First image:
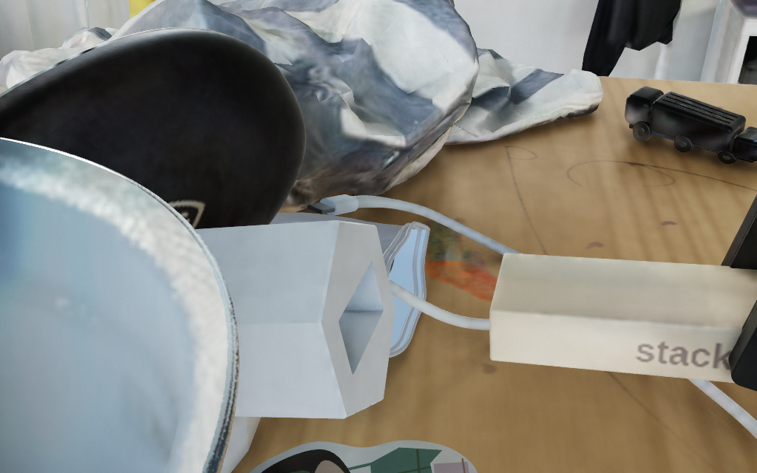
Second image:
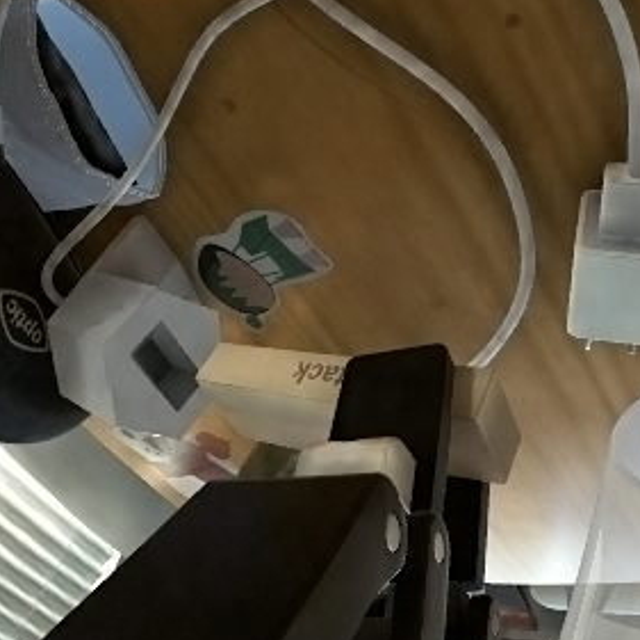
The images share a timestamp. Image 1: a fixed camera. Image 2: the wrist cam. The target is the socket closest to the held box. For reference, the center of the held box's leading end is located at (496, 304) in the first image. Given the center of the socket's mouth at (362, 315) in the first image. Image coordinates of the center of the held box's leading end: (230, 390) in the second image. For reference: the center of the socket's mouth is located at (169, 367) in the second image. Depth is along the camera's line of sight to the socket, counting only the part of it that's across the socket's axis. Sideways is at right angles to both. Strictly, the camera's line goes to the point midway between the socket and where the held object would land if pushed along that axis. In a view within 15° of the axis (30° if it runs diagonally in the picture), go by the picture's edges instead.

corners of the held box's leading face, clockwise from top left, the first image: (503, 251), (503, 298), (489, 361), (489, 310)
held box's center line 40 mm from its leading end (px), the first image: (692, 319)
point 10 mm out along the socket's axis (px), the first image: (404, 314)
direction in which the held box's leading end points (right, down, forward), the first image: [-0.97, -0.05, 0.25]
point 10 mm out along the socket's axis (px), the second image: (189, 375)
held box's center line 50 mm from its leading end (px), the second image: (393, 416)
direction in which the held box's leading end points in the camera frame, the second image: [-0.86, 0.04, 0.52]
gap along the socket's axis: 30.8 mm
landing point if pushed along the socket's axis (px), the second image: (164, 365)
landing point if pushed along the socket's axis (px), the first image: (364, 307)
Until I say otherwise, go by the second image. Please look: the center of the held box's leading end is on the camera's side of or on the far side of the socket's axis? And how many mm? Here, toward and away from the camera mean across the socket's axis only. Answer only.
camera's side, 2.0 mm
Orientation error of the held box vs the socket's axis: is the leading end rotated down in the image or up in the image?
down
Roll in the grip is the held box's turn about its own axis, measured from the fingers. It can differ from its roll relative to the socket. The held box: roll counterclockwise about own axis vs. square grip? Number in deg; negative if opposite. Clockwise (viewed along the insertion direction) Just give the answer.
-1
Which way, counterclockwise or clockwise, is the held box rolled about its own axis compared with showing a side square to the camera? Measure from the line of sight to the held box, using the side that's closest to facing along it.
clockwise
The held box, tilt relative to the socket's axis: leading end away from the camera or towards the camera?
towards
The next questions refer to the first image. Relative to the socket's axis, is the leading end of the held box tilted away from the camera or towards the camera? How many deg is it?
towards, 5 deg
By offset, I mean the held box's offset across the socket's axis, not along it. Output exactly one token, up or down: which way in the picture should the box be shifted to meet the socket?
down
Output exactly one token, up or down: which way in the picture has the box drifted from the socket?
up
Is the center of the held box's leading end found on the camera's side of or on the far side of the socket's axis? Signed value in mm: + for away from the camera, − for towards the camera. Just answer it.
1.1
